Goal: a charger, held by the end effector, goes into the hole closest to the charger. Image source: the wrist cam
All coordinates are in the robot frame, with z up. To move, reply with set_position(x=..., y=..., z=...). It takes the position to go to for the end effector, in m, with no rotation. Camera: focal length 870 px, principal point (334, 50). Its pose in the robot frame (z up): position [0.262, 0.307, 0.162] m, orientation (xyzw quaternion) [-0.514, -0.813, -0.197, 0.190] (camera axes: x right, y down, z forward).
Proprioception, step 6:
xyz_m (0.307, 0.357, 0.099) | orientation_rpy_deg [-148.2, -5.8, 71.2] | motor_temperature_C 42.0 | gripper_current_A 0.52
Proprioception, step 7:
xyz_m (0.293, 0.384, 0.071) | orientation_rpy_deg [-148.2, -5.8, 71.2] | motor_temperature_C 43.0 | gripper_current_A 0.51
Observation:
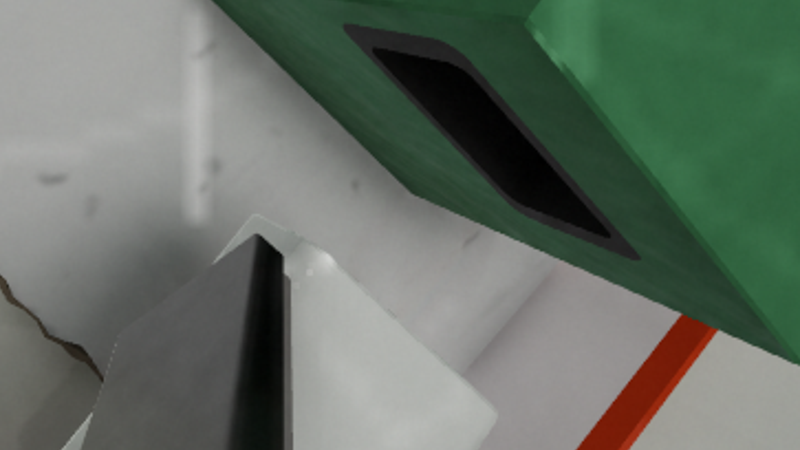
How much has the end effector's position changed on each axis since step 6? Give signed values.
(-0.014, 0.027, -0.028)
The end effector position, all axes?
(0.293, 0.384, 0.071)
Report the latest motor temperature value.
43.0 C
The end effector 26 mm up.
set_position(x=0.293, y=0.384, z=0.097)
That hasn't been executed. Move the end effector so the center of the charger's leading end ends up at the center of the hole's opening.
set_position(x=0.264, y=0.391, z=0.072)
